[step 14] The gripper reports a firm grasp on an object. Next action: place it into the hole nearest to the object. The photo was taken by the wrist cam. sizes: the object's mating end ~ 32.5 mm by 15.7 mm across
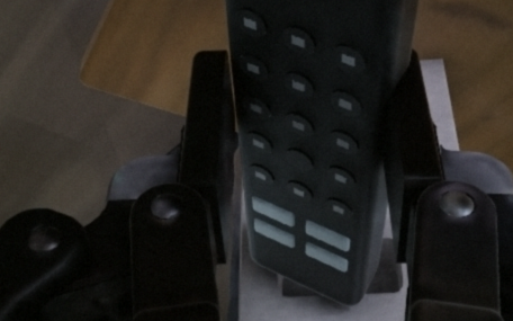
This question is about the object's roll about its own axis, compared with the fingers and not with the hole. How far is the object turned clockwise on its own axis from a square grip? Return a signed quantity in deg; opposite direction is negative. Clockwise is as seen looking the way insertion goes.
27
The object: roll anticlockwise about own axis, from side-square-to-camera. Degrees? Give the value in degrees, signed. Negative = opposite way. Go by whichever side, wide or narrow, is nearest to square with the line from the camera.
-24
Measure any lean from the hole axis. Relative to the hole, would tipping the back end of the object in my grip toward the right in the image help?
No
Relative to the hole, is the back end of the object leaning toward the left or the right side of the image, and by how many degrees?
Toward the right side, 4 degrees
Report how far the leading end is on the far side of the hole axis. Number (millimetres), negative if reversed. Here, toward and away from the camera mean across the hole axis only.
0.2
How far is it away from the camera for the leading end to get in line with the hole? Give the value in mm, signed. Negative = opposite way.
-0.2
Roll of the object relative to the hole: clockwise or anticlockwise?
clockwise
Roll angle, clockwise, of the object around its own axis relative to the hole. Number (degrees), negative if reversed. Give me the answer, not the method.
28
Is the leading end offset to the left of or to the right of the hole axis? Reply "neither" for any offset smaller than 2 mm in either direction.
left
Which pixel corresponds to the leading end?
(313, 265)
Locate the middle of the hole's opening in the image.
(338, 266)
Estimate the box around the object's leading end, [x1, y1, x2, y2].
[252, 222, 375, 312]
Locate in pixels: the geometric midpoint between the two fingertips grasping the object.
(306, 82)
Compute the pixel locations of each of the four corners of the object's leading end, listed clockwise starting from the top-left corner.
(278, 222), (375, 266), (352, 312), (252, 265)
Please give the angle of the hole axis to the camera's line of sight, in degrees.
28
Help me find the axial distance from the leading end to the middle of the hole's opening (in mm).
1.4
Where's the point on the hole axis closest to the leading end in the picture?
(338, 264)
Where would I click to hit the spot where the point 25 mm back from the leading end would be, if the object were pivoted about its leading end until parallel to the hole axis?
(308, 216)
